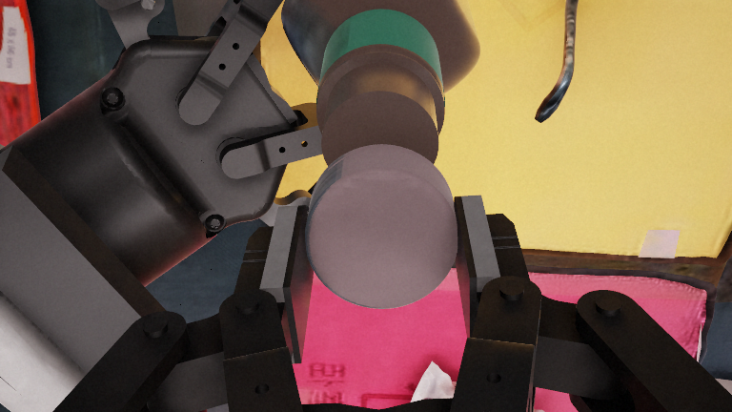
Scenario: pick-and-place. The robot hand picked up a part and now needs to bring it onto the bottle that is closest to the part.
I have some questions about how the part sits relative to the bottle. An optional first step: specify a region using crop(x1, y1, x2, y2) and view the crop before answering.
crop(150, 0, 520, 370)
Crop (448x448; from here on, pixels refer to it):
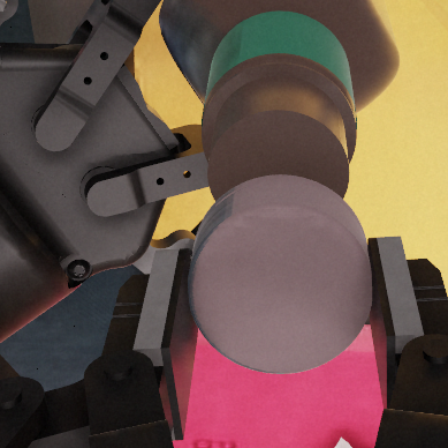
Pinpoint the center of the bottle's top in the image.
(278, 176)
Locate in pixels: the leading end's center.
(280, 257)
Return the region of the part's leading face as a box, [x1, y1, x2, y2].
[194, 174, 367, 335]
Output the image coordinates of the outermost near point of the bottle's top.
(277, 109)
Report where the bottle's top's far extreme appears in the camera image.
(278, 237)
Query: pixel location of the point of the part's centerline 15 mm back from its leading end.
(280, 284)
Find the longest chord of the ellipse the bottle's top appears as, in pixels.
142
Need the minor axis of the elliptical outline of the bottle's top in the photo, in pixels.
126
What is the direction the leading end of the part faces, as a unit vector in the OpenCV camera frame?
[0.02, -0.37, 0.93]
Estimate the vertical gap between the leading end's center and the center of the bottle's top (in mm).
6.9
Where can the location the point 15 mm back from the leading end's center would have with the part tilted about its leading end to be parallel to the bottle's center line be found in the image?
(280, 295)
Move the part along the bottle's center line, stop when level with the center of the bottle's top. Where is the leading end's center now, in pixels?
(280, 241)
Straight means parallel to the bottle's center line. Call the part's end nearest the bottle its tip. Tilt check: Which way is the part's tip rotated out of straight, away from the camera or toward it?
The tip is rotated 10° away from the camera.
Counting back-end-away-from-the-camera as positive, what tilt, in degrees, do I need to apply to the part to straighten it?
10 degrees
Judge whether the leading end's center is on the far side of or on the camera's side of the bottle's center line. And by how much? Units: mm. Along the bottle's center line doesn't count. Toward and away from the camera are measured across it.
17.0 mm to the far side
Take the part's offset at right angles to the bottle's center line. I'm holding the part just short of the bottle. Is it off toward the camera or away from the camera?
It's off away from the camera.
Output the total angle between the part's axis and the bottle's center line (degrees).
10
